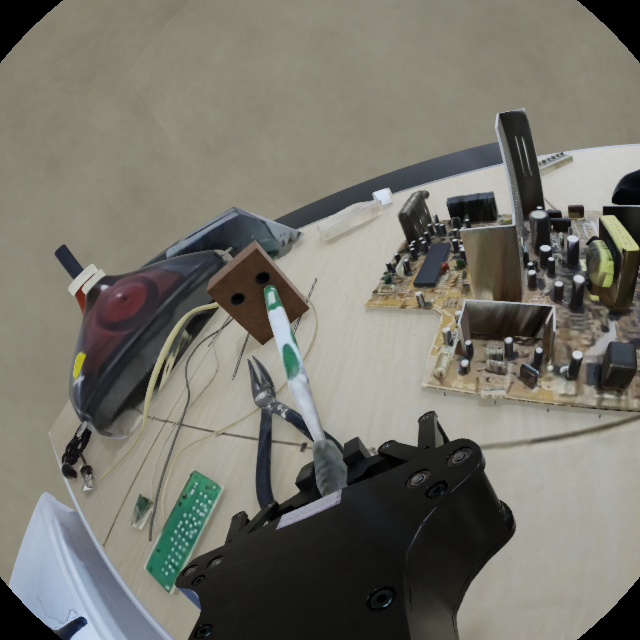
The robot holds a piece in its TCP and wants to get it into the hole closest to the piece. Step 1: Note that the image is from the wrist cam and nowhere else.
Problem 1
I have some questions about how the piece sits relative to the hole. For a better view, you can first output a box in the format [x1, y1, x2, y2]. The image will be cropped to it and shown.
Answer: [230, 240, 330, 340]
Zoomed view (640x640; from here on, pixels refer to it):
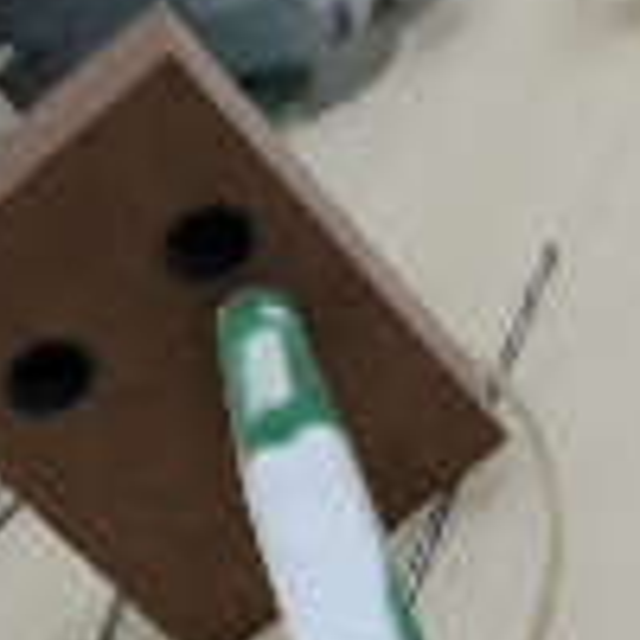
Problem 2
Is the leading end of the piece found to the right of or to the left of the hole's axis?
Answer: right
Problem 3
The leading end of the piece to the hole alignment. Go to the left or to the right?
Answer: left
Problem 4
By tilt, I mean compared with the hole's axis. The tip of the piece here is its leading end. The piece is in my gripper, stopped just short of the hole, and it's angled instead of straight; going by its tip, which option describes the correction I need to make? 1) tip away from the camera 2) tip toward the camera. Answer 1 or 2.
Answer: 1
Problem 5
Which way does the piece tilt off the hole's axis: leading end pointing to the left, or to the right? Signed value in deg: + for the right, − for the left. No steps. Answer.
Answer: -1.2
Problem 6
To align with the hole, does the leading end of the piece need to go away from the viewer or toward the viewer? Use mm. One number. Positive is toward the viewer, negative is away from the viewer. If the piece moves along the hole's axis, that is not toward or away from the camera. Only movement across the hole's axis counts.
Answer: 7.9
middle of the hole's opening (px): x=208, y=245
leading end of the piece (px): x=253, y=318
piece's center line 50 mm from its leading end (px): x=313, y=512
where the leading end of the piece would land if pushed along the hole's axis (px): x=245, y=289
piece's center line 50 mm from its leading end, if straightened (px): x=296, y=483
